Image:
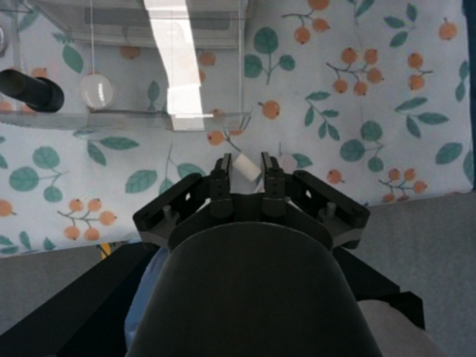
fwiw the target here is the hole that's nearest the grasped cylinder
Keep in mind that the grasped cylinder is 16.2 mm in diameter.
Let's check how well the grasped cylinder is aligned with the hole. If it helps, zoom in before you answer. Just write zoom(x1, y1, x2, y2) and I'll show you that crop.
zoom(200, 120, 300, 220)
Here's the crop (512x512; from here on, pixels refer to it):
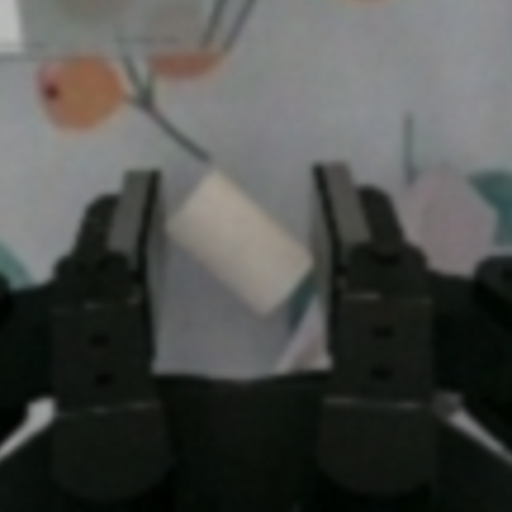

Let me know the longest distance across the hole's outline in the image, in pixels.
90 px

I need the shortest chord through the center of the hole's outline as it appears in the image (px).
19 px

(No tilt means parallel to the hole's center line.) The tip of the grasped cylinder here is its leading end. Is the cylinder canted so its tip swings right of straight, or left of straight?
Right

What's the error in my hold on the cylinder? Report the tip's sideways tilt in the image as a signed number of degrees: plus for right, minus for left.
3.4°

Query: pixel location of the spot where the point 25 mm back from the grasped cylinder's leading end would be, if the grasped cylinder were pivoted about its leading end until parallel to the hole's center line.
(201, 198)

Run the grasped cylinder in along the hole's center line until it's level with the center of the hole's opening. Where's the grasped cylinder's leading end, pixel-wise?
(329, 327)

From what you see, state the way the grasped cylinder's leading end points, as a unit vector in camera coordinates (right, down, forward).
[0.75, 0.66, 0.10]

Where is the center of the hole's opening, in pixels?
(318, 345)

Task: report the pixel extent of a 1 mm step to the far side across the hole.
1.0

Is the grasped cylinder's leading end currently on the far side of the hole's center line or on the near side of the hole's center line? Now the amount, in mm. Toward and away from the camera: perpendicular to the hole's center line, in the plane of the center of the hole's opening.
Hard to tell from this view: probably between 10 mm to the near side and 9 mm to the far side. A closer look or another angle would help.

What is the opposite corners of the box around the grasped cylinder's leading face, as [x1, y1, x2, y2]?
[261, 256, 316, 317]

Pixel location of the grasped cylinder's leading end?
(288, 286)

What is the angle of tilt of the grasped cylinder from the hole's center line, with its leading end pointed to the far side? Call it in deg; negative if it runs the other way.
+1.3

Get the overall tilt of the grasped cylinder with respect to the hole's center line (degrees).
3.6°
